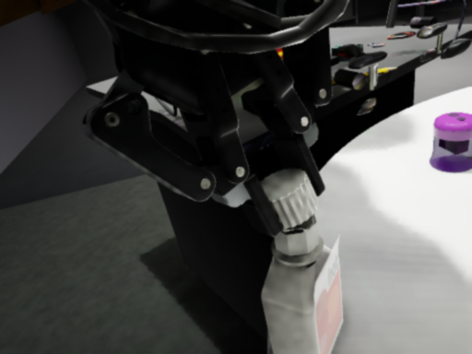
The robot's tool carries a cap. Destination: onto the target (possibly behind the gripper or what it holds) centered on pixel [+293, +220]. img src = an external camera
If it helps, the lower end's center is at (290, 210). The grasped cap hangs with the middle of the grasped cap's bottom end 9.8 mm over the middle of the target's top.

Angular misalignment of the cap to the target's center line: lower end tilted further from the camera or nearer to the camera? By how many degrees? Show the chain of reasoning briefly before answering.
Lower end at (290, 210)
10 mm back along its center line: (284, 196)
If it were straight, that would be at (288, 195)
The difference has a component of 0.4 px further from the camera
At about 0.98 px/mm, that's 0.4 / 0.98 = 0.4 mm
Its rear end leans asin(0.4 / 10) = 2° that way, so its lower end points nearer to the camera
So: Nearer, 2 deg
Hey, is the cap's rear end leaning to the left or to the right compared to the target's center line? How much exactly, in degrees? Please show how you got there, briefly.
Lower end at (290, 210)
10 mm back along its center line: (284, 196)
If it were straight, that would be at (288, 195)
The difference has a component of 4.6 px to the left
At about 1.81 px/mm, that's 4.6 / 1.81 = 2.5 mm
Its rear end leans asin(2.5 / 10) = 14° that way, so its lower end points to the right
So: Left, 14 deg
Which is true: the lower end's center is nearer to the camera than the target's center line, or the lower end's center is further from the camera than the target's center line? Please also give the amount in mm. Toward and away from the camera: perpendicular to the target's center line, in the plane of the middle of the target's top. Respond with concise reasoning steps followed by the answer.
Lower end at (290, 210), target at (293, 220)
Gap along the axis ≈ 9.8 mm
Pushed straight on, it lands at (292, 224)
Its miss has a component of 3.9 px nearer to the camera
Scale that way ≈ 1.04 px/mm
Offset = 3.9 / 1.04 = 3.8 mm
So: Nearer, 3.8 mm
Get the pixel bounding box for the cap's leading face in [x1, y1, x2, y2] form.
[264, 193, 318, 230]
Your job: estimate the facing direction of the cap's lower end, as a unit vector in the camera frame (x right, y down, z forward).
[0.43, 0.82, 0.39]
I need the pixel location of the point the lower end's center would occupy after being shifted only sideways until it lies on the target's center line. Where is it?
(291, 206)
